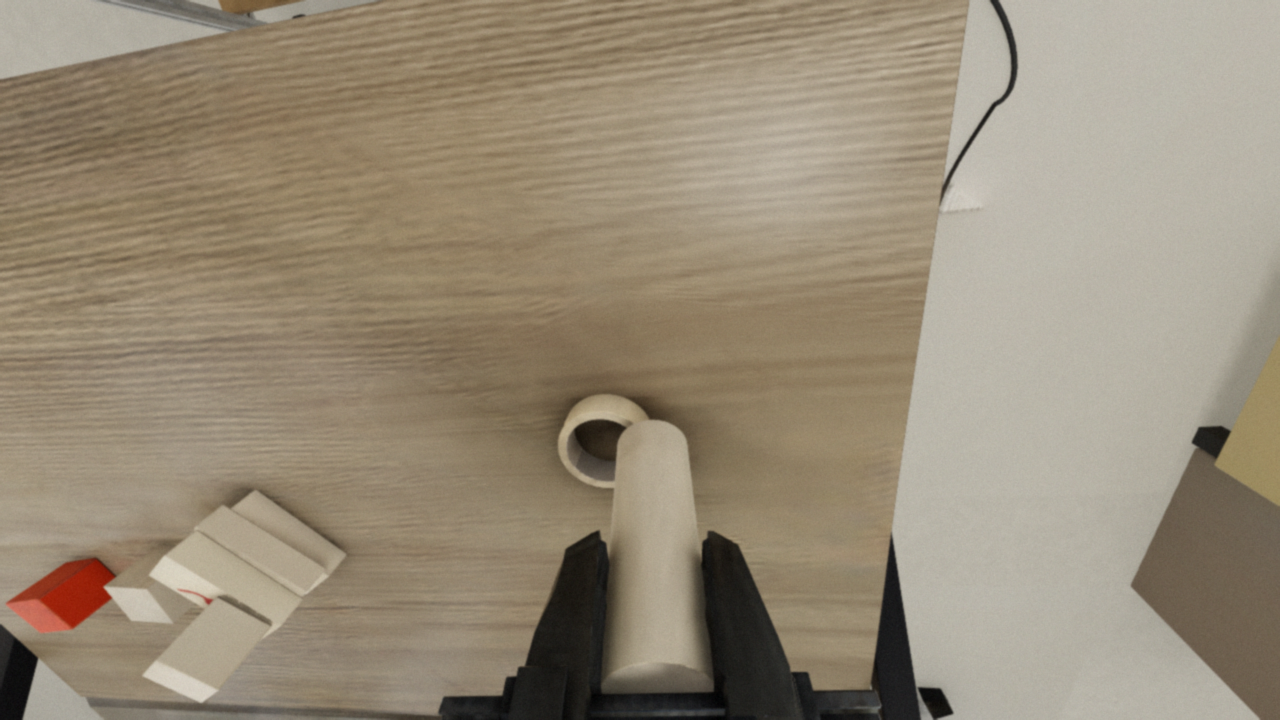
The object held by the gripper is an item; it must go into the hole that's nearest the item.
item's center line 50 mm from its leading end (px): (654, 551)
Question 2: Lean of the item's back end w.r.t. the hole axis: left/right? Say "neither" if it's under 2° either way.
right
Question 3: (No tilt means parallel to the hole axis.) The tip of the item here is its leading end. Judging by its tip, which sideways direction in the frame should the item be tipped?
Right
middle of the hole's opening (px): (603, 451)
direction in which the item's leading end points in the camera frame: [0.01, -0.51, 0.86]
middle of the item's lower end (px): (652, 447)
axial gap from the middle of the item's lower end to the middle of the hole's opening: 2.5 mm
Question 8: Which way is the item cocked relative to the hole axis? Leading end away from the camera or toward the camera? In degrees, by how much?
toward, 4°
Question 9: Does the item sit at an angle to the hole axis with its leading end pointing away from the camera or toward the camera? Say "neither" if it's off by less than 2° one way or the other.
toward
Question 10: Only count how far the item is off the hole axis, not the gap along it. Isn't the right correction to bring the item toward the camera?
No
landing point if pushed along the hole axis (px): (652, 443)
